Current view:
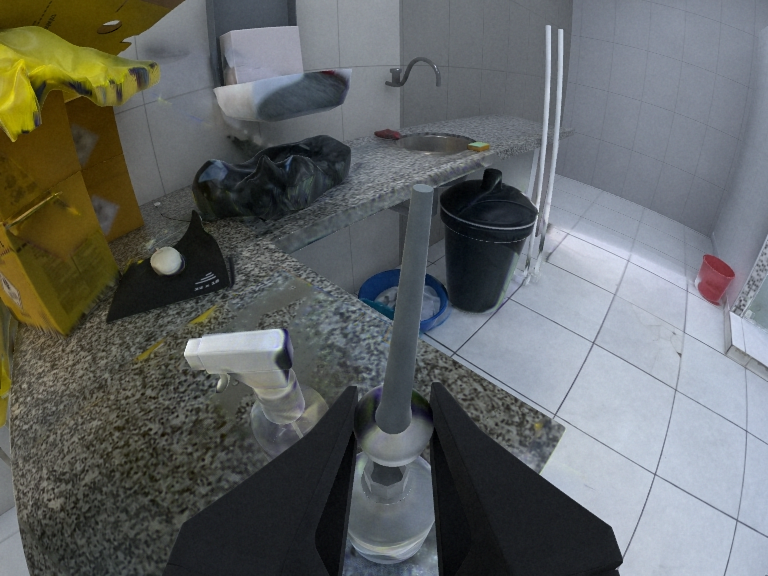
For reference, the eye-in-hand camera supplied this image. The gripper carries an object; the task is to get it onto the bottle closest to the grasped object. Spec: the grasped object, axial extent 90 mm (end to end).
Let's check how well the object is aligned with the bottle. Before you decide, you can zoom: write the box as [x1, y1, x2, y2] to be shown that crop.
[250, 270, 530, 550]
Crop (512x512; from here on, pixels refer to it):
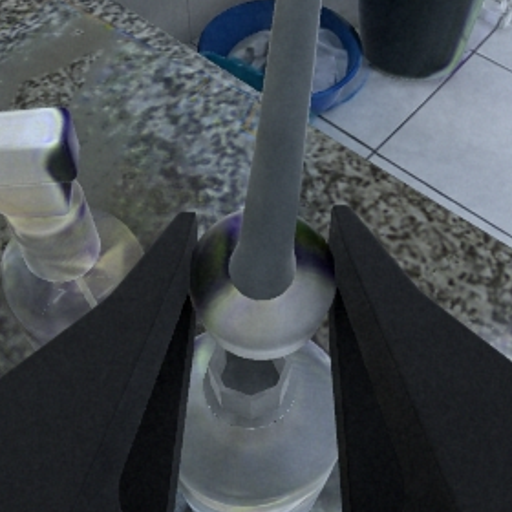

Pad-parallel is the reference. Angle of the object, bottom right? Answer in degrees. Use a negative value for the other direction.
0

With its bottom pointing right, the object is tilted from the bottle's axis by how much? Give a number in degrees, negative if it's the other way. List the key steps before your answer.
Bottom at (261, 297)
50 mm back along its center line: (264, 216)
If it were straight, that would be at (265, 117)
The difference has a component of 1.8 px left
At about 7.88 px/mm, that's 1.8 / 7.88 = 0.2 mm
Its back end leans asin(0.2 / 50) = 0° that way
=> 0

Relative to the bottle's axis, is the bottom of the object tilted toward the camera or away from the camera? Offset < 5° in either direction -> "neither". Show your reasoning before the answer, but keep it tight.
Bottom at (261, 297)
50 mm back along its center line: (264, 216)
If it were straight, that would be at (265, 117)
The difference has a component of 88.0 px toward the camera
At about 5.96 px/mm, that's 88.0 / 5.96 = 14.8 mm
Its back end leans asin(14.8 / 50) = 17° that way, so its bottom points away from the camera
=> away
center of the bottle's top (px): (249, 362)
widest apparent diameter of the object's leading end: 129 px
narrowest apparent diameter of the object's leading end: 123 px
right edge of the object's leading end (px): (326, 296)
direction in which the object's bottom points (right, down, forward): [0.02, 0.58, 0.82]
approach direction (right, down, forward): [0.01, 0.79, 0.61]
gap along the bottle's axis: 34.7 mm
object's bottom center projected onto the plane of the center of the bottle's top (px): (260, 363)
